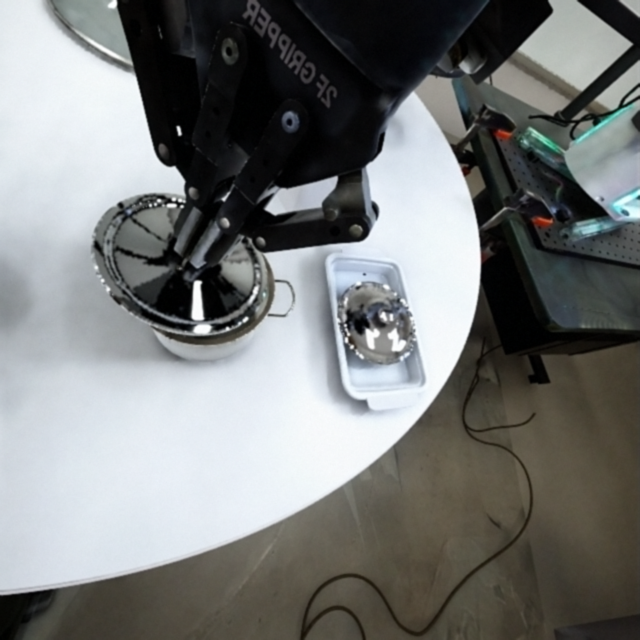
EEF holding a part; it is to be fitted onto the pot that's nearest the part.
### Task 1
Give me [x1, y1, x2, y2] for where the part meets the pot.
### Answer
[0, 120, 380, 500]
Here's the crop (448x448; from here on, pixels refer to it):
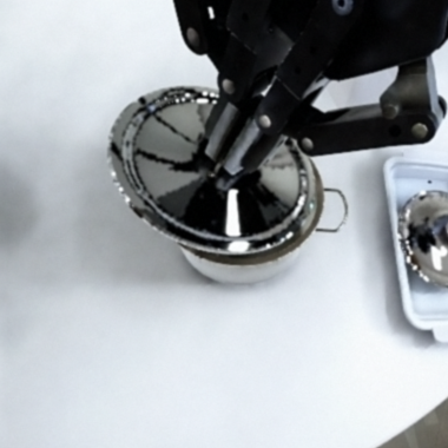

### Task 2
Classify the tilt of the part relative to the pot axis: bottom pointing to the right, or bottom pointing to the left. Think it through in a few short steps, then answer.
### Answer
Bottom at (227, 166)
10 mm back along its center line: (231, 156)
If it were straight, that would be at (226, 155)
The difference has a component of 5.3 px to the right
At about 2.14 px/mm, that's 5.3 / 2.14 = 2.5 mm
Its top leans asin(2.5 / 10) = 14° that way, so its bottom points to the left
Answer: left
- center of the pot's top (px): (244, 188)
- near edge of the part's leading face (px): (230, 254)
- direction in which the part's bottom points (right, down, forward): [-0.56, 0.38, 0.73]
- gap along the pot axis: 23.6 mm
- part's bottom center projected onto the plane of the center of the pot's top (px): (228, 187)
